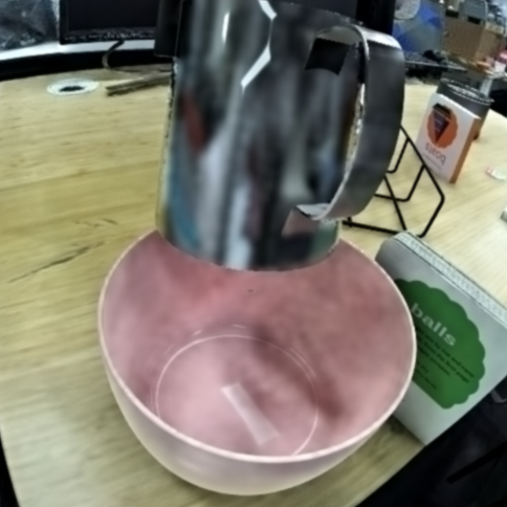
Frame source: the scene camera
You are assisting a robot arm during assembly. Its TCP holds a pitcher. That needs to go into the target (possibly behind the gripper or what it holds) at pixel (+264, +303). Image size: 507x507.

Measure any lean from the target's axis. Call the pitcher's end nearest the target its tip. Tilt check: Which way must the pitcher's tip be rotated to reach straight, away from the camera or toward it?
The tip must be rotated 11.1° away from the camera.
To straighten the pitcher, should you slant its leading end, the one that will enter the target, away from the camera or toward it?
away
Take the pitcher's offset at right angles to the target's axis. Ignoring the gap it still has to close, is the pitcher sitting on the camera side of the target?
No
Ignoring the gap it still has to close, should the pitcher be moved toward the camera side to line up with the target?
Yes
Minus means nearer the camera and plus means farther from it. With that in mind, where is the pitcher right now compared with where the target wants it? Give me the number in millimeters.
+29 mm
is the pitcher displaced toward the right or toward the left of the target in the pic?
toward the left
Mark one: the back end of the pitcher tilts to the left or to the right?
left
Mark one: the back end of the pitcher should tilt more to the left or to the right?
right
